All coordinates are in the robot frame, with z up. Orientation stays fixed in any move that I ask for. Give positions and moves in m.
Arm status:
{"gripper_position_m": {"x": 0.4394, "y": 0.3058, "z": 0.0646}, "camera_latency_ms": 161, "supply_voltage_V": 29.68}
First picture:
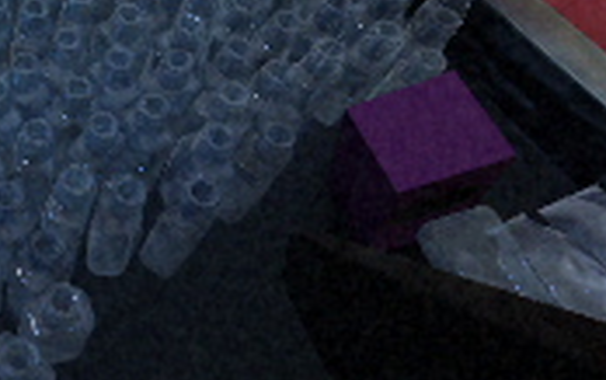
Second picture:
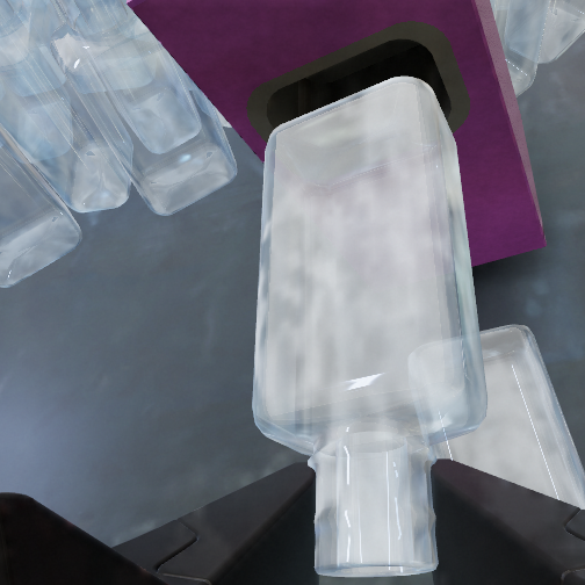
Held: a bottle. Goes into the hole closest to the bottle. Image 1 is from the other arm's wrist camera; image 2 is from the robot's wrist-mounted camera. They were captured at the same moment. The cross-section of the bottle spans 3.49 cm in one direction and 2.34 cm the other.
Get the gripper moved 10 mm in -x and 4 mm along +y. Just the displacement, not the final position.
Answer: {"x": -0.0100, "y": 0.0040, "z": 0.0000}
